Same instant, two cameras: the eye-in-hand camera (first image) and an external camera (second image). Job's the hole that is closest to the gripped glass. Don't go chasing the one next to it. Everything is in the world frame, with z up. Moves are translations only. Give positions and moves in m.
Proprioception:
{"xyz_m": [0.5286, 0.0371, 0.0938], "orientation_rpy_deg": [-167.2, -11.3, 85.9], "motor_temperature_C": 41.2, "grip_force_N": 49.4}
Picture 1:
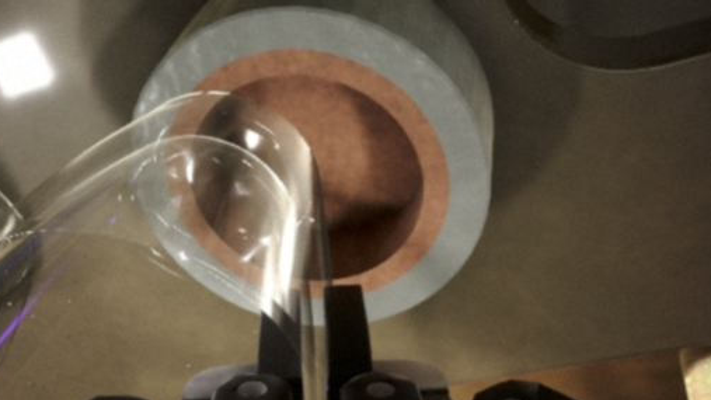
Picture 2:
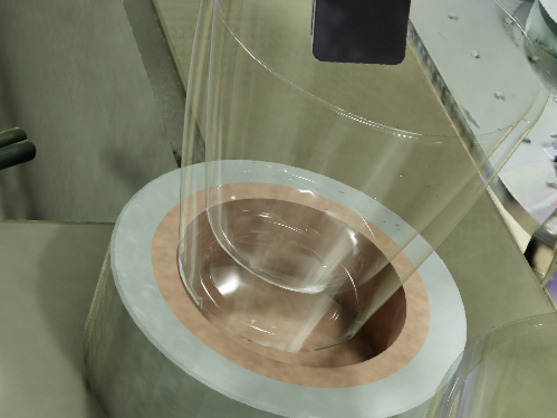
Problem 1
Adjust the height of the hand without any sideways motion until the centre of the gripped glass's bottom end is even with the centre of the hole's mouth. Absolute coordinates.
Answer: [0.5286, 0.0371, 0.0823]
